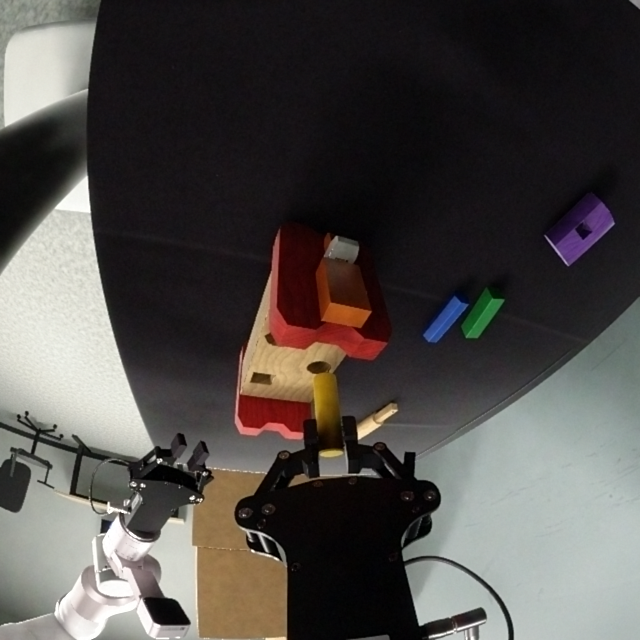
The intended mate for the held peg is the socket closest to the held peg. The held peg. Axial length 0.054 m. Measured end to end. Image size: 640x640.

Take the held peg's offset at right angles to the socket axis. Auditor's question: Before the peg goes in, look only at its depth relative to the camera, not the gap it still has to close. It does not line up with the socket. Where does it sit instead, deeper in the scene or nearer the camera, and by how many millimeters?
Deeper in the scene, 3.1 mm
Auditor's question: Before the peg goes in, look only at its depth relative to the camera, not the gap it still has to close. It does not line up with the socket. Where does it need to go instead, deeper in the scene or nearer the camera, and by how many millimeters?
Nearer the camera, 3.1 mm
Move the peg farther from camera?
No
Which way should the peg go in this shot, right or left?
It should go left.
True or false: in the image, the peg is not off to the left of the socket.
True
